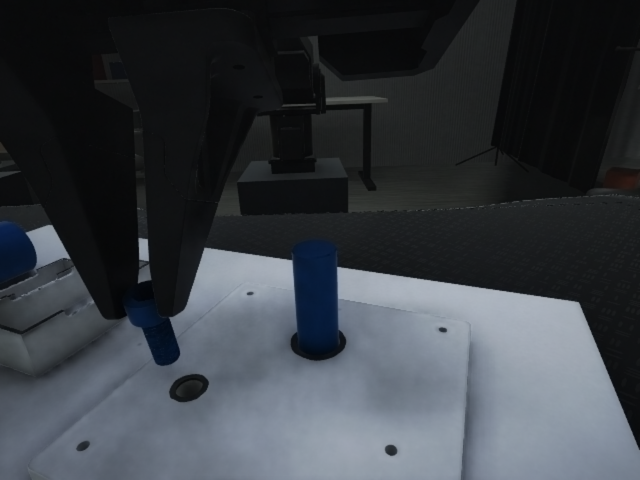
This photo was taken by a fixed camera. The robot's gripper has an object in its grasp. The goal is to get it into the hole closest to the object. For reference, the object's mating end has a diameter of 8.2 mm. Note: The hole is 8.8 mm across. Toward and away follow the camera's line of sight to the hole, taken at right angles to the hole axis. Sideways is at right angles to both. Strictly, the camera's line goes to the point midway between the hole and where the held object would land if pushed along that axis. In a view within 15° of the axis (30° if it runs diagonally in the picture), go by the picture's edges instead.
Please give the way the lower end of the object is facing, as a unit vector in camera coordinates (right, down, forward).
[0.02, 0.84, 0.54]

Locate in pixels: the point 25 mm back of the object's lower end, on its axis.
(147, 300)

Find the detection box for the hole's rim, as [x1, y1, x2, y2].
[175, 378, 202, 397]

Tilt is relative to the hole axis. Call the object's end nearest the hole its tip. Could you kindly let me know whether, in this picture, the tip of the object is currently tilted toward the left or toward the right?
The tip is tilted toward the right.

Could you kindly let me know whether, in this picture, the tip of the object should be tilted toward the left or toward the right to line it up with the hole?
The tip should be tilted toward the left.

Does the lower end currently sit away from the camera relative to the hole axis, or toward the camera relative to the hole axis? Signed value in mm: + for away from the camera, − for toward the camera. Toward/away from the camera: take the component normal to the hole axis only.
5.5

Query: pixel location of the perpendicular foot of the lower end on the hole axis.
(183, 362)

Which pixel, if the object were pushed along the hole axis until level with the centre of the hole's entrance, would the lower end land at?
(173, 381)

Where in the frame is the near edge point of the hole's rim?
(191, 396)

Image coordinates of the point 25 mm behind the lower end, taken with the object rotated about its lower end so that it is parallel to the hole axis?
(152, 291)

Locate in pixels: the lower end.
(167, 356)

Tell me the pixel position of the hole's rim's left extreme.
(175, 392)

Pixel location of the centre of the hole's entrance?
(189, 387)

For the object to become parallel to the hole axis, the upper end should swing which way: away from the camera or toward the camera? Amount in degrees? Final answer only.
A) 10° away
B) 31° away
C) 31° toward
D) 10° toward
A

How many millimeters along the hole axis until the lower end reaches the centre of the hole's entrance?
10.6 mm
